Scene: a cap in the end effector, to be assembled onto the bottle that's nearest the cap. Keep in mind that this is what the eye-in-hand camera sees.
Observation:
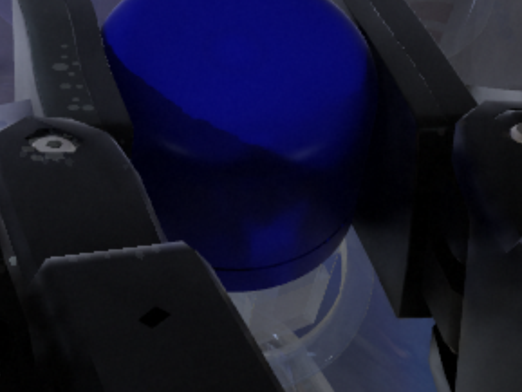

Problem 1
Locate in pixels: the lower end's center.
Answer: (220, 179)
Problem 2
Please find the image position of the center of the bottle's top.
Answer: (247, 200)
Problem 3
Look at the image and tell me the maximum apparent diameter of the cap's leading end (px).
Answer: 271
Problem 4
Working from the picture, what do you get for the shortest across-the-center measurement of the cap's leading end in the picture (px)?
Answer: 213
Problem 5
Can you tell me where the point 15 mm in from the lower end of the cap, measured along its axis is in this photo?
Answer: (230, 87)
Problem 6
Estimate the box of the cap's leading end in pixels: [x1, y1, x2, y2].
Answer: [87, 78, 356, 294]
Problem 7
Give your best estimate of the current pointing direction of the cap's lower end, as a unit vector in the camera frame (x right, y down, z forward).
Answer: [0.01, 0.76, 0.65]
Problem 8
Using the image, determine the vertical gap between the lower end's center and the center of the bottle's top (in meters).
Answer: 0.0057
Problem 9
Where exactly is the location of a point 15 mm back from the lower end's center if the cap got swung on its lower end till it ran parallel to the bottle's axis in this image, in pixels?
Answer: (228, 122)
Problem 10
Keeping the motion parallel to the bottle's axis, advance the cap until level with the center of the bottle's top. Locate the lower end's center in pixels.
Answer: (218, 198)
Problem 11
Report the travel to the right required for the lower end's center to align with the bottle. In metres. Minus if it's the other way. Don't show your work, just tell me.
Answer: 0.0033
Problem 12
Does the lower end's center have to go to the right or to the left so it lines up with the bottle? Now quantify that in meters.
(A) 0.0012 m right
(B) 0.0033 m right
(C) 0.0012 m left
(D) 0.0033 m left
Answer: B
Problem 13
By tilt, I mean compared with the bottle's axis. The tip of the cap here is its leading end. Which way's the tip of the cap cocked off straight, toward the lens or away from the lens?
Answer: Toward
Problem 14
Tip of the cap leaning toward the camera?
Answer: Yes
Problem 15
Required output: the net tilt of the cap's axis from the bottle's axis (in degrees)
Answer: 16
